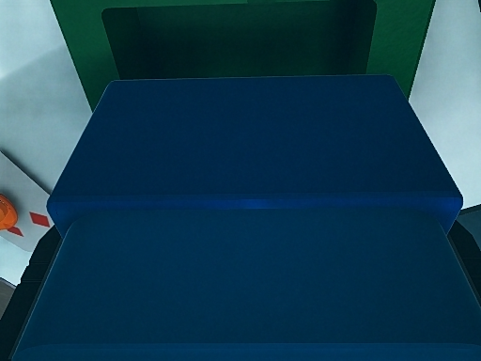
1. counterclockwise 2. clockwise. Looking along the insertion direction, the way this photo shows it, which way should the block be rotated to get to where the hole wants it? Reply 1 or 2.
1

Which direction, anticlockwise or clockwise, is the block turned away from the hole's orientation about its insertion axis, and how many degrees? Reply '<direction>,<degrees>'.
clockwise,1.7

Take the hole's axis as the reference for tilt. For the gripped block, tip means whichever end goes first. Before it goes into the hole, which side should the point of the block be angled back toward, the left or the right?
It should be angled back toward the right.

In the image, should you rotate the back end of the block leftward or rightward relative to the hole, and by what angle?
Leftward, 4.1°

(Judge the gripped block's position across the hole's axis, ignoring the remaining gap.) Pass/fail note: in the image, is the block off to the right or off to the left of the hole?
Off to the right

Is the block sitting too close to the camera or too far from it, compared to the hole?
Too far

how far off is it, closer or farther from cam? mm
farther, 6 mm
